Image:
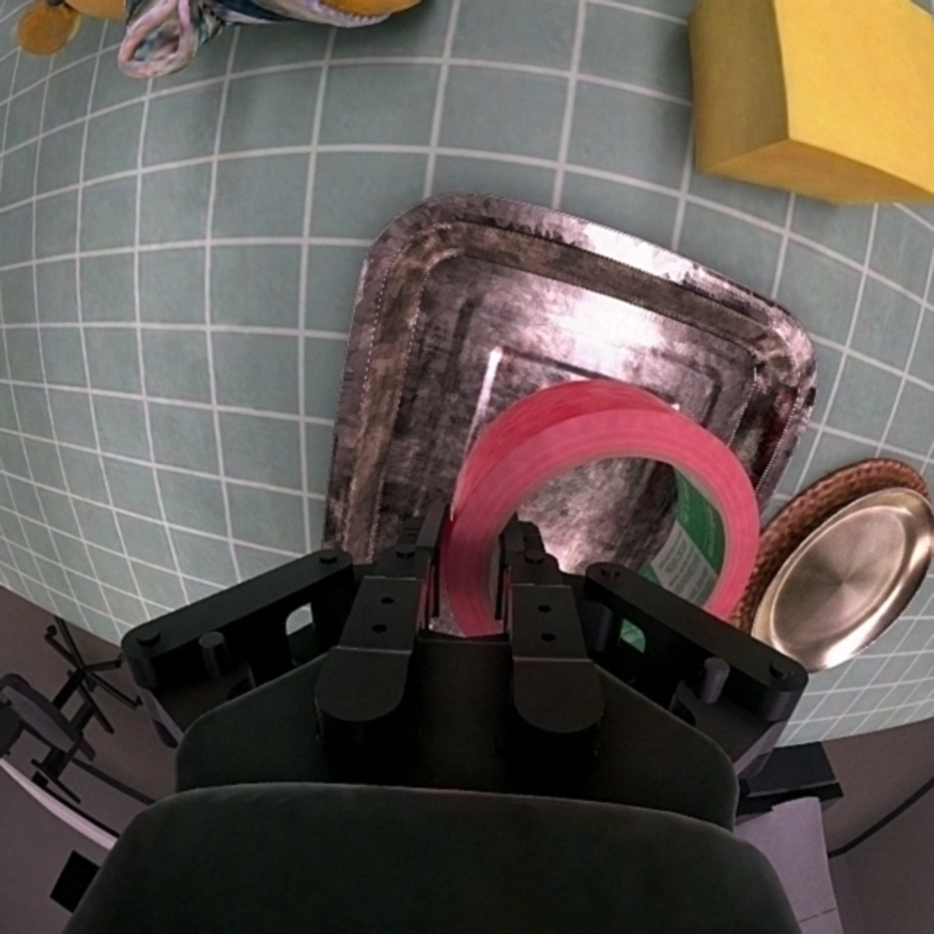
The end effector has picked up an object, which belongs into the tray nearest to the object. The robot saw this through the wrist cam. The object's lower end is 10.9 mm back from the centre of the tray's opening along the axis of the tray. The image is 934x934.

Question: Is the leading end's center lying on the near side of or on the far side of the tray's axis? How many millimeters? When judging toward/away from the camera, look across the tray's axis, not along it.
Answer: Near side, 20.2 mm
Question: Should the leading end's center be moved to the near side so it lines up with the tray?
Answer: No
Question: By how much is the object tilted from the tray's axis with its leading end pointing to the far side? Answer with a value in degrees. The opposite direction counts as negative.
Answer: 4
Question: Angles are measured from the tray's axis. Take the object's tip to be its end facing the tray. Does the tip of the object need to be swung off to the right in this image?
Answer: Yes.
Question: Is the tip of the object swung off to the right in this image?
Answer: No.
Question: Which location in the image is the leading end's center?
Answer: (586,512)
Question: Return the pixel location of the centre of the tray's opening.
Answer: (537,547)
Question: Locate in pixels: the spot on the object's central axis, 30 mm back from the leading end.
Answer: (604,553)
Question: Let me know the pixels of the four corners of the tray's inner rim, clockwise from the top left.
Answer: (400,208), (815,349), (602,722), (332,665)
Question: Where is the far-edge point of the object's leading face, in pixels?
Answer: (597,614)
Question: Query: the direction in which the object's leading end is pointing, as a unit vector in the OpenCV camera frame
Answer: [0.04, -0.35, 0.93]
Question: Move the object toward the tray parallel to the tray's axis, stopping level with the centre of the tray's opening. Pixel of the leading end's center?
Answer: (583,498)
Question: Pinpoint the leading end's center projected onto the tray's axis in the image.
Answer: (538,562)
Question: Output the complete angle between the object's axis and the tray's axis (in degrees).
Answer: 6°
